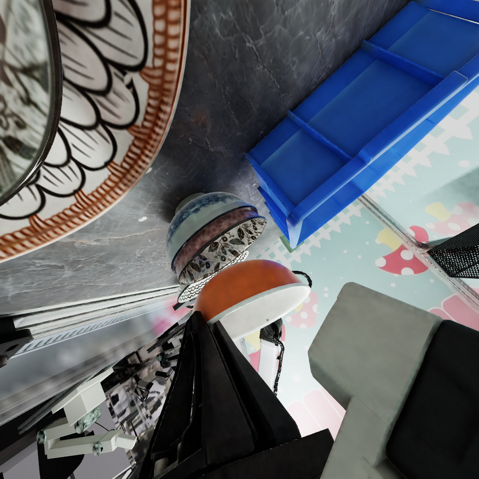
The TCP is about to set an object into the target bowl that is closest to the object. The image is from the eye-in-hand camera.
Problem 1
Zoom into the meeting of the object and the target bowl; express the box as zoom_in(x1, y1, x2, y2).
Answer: zoom_in(150, 150, 340, 340)
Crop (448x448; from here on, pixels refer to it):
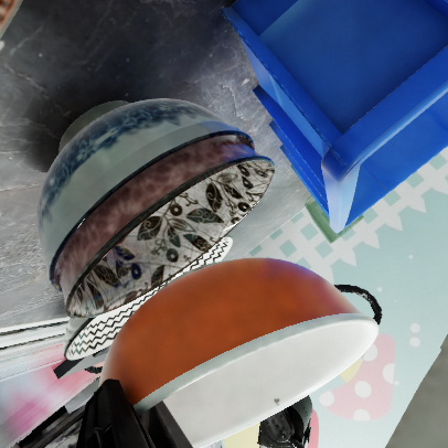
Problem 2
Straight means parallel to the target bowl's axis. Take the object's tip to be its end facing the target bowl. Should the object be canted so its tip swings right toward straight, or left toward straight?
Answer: Left
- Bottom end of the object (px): (200, 294)
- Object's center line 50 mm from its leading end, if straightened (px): (269, 389)
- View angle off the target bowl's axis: 75 deg
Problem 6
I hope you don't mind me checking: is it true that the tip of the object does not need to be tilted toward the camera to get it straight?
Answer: No
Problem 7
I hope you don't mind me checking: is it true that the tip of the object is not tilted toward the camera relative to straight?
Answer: Yes
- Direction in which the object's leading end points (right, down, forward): [-0.38, -0.73, 0.57]
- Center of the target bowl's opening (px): (179, 243)
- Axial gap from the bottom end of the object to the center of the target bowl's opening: 26.0 mm
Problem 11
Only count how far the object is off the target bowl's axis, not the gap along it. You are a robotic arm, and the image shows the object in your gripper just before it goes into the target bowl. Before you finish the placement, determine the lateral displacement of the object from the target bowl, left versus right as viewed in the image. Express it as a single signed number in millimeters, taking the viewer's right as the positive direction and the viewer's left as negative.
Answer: -6.1 mm
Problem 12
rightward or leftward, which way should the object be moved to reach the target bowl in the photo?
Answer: rightward
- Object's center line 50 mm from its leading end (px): (247, 401)
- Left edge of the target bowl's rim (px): (81, 315)
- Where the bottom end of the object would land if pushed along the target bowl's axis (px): (168, 250)
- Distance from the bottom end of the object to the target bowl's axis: 6.3 mm
